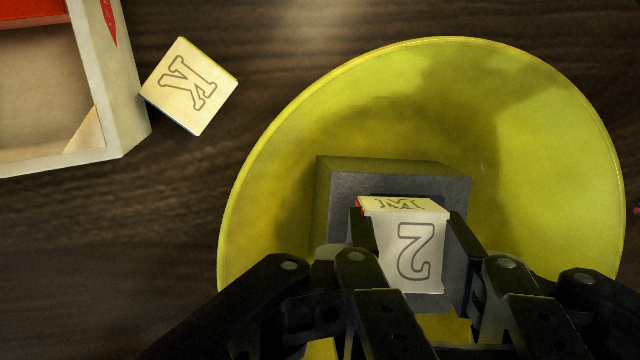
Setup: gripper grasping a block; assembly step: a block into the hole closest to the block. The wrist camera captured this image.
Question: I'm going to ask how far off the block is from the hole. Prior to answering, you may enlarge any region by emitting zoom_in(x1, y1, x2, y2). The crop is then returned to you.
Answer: zoom_in(230, 130, 460, 360)
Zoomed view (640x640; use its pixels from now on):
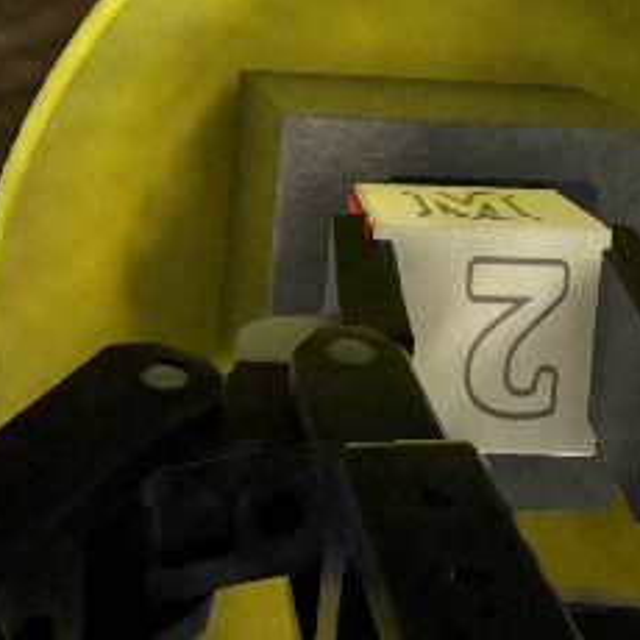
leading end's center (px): x=448, y=283
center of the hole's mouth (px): x=479, y=284
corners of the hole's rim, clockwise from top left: x=382, y=175, x=600, y=182, x=570, y=385, x=359, y=386
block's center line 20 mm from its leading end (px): x=472, y=316
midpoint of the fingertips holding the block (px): x=470, y=288
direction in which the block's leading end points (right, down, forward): [0.00, -0.10, 0.99]
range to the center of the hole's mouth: 20.8 cm

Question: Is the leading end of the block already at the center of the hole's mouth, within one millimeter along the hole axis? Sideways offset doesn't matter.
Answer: no
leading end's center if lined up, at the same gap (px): x=511, y=313
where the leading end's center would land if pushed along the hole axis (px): x=420, y=256
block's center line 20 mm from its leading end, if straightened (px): x=500, y=334

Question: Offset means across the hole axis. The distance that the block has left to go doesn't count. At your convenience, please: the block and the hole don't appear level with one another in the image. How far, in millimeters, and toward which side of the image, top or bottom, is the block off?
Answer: Toward the top, 6 mm

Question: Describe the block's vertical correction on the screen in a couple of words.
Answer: Move it down

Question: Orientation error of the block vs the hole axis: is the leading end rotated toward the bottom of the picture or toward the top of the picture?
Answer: down

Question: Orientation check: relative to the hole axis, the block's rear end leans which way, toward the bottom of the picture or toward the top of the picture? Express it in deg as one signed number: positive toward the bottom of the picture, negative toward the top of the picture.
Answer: -8

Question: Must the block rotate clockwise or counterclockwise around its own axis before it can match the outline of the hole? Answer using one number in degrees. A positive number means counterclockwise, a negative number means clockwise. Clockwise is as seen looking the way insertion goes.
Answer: -2

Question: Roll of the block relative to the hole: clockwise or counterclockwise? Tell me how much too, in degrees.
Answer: 2° counterclockwise

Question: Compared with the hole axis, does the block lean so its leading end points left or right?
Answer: right

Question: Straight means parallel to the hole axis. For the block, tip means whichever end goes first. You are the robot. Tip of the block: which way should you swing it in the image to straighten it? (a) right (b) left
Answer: b

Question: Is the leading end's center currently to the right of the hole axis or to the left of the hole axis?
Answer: left

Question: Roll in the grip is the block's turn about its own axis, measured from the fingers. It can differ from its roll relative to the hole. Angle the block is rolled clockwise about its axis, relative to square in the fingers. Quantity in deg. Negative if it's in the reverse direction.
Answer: -1
